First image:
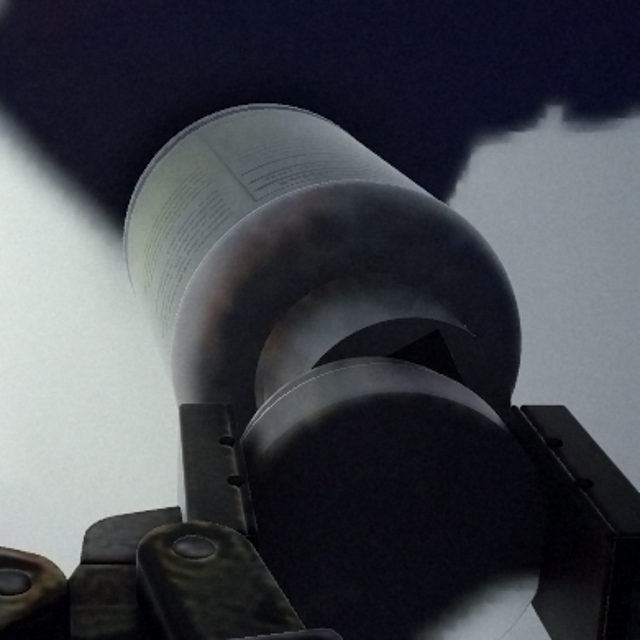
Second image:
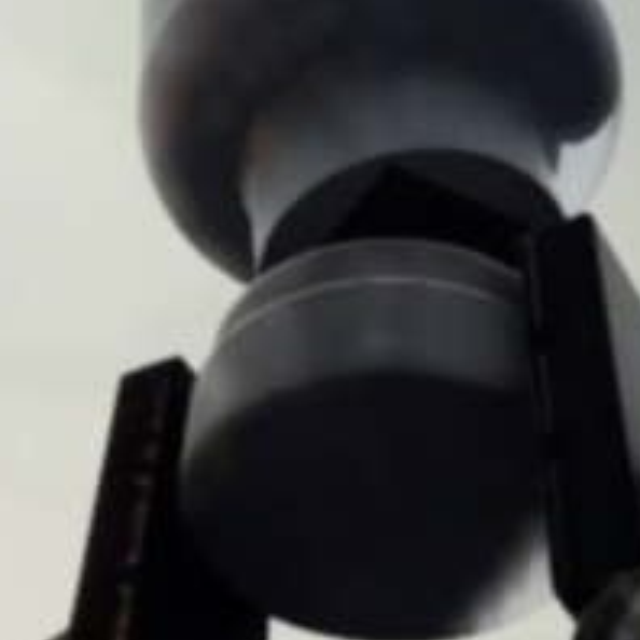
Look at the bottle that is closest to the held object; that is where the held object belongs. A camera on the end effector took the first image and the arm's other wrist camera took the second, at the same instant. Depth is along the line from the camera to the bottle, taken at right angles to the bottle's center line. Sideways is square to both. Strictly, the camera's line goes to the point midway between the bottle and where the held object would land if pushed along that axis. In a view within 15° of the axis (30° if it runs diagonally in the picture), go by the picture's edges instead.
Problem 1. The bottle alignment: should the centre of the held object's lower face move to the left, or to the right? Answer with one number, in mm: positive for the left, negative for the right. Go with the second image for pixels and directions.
-4
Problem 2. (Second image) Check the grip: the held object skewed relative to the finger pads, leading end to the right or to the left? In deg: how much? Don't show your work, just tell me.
0.1 degrees right
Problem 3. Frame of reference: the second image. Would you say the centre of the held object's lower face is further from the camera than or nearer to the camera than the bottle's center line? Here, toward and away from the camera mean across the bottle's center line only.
further
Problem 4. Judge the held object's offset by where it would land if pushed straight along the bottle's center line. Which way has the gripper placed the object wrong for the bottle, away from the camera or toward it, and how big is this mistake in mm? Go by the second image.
Away from the camera, 7 mm.
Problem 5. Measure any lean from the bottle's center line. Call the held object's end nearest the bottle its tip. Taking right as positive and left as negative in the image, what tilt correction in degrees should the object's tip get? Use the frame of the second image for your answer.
-7.8°
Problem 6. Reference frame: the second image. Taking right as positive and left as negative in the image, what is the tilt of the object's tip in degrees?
7.8°
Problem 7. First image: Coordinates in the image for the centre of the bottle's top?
(400, 425)
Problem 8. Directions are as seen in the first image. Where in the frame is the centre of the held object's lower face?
(365, 483)
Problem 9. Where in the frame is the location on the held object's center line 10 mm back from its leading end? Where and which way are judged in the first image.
(379, 518)
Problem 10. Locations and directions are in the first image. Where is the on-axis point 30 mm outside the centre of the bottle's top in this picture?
(486, 538)
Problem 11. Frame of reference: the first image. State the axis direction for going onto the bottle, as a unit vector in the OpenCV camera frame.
[-0.11, -0.30, 0.95]
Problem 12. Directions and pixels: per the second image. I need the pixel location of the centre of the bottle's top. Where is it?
(415, 272)
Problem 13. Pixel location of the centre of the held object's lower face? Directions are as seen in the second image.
(392, 372)
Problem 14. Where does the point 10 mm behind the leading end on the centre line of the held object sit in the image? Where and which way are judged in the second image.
(393, 456)
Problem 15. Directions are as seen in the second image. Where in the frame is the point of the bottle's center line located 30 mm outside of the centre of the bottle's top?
(470, 530)
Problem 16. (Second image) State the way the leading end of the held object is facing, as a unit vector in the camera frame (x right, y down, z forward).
[0.04, -0.54, 0.84]
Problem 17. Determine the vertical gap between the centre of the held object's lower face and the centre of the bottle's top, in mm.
6
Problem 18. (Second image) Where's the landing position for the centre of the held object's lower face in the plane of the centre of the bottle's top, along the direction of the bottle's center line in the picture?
(385, 331)
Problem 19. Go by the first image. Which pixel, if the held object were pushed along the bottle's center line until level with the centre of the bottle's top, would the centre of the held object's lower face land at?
(353, 464)
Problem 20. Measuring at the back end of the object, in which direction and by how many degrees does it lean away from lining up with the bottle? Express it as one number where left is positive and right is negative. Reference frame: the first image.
+4.3°
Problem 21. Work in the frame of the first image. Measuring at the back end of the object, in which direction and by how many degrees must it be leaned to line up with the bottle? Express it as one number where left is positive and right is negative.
-4.3°
